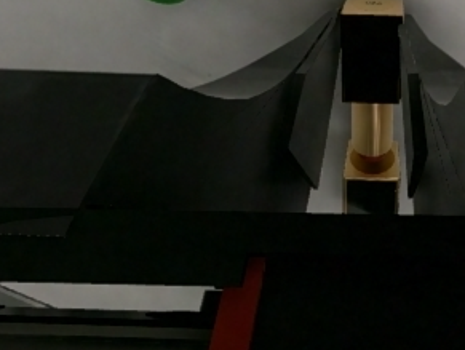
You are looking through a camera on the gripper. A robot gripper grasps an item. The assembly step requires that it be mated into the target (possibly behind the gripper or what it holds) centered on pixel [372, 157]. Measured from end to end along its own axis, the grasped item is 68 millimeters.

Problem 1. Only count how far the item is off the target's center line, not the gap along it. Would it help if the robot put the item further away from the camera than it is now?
No
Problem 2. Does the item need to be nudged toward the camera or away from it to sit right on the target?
Toward it
